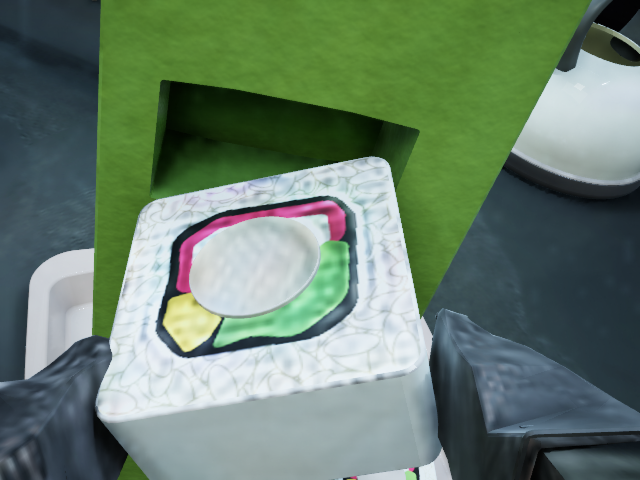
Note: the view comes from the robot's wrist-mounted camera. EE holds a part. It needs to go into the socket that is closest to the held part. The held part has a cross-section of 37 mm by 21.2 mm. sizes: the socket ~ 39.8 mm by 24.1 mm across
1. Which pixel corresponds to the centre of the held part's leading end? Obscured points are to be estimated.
(278, 226)

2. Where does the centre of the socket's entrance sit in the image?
(280, 164)

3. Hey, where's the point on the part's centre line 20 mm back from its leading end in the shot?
(278, 326)

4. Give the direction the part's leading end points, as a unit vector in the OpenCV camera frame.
[-0.04, -0.68, 0.73]

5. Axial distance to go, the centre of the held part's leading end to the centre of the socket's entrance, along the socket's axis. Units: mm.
9.7 mm

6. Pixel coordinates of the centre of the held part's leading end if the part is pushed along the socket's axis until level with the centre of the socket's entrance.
(279, 187)

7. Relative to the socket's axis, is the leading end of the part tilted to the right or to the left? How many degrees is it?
1 deg left

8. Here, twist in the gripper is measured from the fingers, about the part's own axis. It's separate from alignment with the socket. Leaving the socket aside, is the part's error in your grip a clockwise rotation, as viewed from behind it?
No

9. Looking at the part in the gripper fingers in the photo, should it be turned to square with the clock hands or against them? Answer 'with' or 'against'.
with

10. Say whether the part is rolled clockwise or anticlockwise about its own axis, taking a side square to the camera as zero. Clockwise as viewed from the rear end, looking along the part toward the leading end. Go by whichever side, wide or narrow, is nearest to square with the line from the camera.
anticlockwise

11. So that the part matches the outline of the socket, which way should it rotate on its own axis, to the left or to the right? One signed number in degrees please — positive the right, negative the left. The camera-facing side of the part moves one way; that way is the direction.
26

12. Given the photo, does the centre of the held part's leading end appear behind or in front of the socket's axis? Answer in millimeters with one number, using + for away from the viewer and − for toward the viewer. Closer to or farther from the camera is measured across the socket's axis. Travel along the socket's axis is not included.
4.6

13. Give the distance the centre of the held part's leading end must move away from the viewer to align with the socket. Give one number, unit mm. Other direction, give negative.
-4.6

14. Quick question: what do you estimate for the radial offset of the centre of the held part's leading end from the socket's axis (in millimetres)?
4.6
